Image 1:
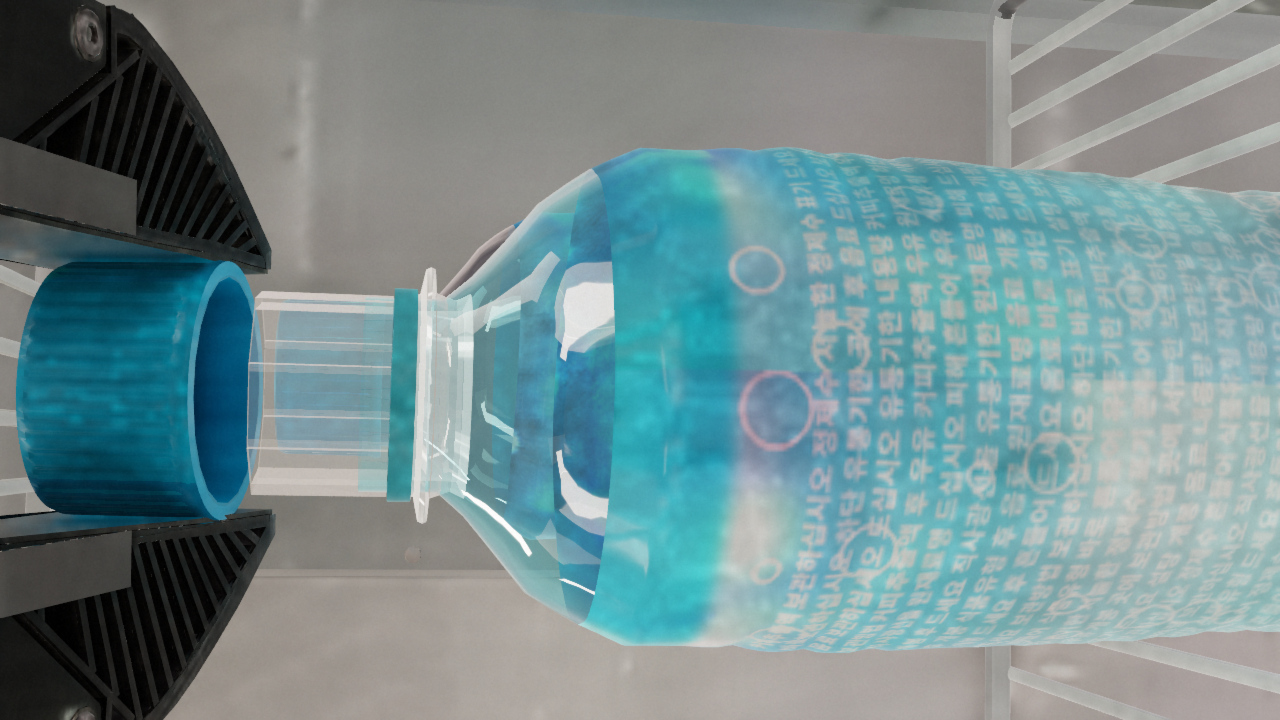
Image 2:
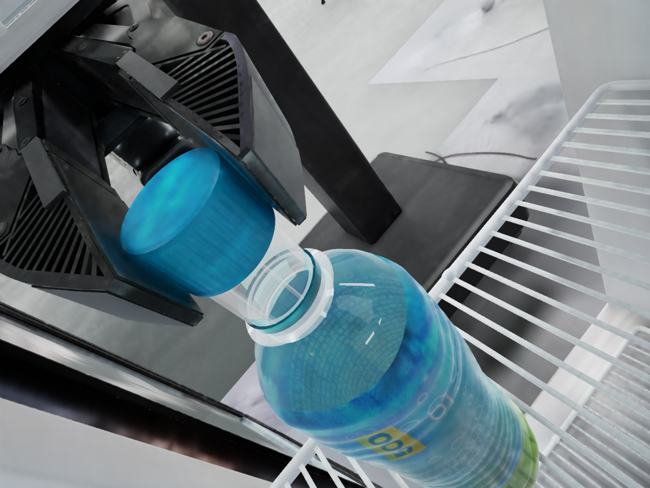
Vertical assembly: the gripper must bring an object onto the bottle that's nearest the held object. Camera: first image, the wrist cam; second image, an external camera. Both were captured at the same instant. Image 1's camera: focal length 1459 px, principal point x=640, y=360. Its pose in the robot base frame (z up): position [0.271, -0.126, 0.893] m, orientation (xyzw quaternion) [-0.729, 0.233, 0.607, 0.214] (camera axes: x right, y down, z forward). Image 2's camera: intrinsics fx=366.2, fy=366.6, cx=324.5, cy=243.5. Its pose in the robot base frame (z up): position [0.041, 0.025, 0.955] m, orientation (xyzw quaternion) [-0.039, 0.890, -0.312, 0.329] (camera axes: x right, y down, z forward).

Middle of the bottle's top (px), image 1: x=256, y=391
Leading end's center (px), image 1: x=229, y=390
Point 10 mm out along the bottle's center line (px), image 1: x=172, y=389
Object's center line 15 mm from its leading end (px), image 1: x=106, y=389
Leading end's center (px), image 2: x=226, y=242
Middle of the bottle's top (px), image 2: x=237, y=253
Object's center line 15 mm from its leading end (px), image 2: x=184, y=209
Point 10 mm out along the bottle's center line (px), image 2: x=209, y=230
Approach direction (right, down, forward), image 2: [0.56, 0.58, 0.59]
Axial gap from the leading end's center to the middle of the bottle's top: 2.8 mm
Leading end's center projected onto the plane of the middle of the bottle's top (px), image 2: x=233, y=248
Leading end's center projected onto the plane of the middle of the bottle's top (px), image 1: x=253, y=391
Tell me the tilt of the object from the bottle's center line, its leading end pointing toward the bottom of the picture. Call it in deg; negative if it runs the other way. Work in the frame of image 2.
0
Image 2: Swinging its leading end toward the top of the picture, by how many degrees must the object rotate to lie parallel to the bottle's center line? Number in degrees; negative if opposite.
0
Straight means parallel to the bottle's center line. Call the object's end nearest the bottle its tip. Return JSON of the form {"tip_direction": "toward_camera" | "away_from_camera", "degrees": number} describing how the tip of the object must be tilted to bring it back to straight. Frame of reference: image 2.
{"tip_direction": "toward_camera", "degrees": 10}
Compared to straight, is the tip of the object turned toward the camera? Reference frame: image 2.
No
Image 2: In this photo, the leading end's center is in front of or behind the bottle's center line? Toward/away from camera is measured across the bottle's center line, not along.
Behind
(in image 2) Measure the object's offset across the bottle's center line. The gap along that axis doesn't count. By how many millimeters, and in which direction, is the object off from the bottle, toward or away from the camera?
3.5 mm away from the camera
